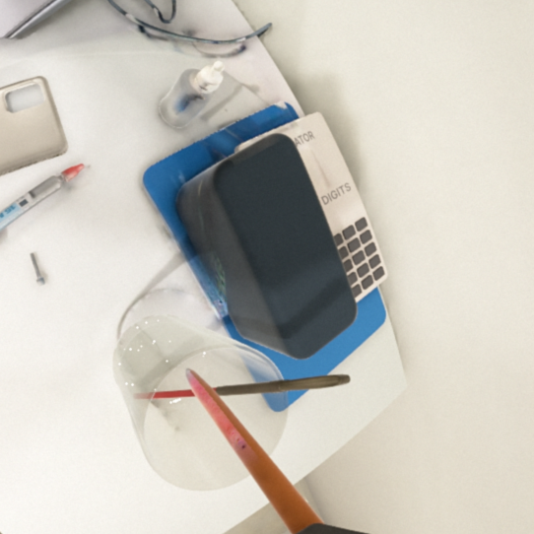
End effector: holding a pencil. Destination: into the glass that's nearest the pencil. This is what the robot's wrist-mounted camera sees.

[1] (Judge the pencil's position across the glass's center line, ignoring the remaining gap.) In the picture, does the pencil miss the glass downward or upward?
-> It misses upward in the picture.
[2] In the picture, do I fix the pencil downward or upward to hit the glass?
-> Fix it downward in the picture.
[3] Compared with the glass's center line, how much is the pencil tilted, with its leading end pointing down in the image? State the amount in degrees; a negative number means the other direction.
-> -3
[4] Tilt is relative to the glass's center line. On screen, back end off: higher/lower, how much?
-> Lower, 3°
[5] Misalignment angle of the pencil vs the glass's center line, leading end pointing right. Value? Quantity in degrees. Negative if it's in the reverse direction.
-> 4
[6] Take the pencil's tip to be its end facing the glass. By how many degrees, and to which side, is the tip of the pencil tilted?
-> 4° to the right
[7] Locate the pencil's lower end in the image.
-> [187, 370]
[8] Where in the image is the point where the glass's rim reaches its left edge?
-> [144, 431]
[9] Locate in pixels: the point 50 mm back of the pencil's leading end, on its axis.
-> [221, 415]
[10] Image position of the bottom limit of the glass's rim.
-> [215, 487]
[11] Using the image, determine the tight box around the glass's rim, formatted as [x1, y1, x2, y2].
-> [144, 348, 285, 488]
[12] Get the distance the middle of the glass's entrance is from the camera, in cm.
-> 20.0 cm
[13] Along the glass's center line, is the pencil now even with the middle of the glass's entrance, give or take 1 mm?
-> Yes
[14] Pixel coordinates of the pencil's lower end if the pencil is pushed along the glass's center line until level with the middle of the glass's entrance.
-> [187, 369]
